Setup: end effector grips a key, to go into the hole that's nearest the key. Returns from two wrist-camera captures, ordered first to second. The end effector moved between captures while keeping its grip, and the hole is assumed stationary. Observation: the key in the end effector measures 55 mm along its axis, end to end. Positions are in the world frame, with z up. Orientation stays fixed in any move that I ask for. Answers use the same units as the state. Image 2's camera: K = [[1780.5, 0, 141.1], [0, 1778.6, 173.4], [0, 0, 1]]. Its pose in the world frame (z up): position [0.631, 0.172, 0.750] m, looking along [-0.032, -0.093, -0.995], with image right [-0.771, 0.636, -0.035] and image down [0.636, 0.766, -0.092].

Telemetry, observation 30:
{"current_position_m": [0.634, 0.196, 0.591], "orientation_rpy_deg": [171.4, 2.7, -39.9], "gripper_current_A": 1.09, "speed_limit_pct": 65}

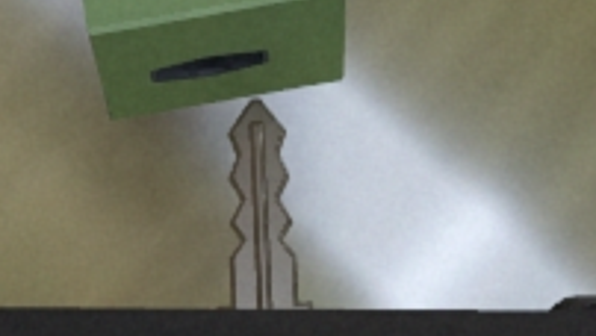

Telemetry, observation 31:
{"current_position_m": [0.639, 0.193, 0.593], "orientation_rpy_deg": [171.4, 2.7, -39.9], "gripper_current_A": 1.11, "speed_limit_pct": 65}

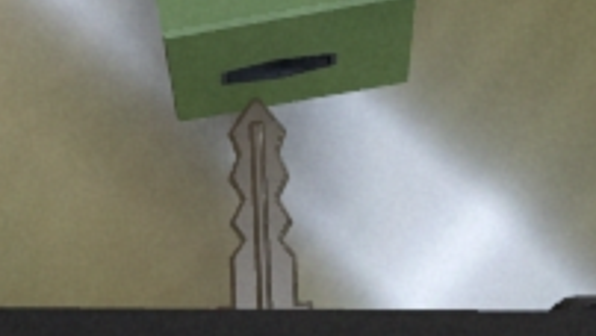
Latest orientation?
[171.4, 2.7, -39.9]

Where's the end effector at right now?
[0.639, 0.193, 0.593]

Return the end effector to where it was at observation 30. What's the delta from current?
[-0.005, 0.003, -0.002]
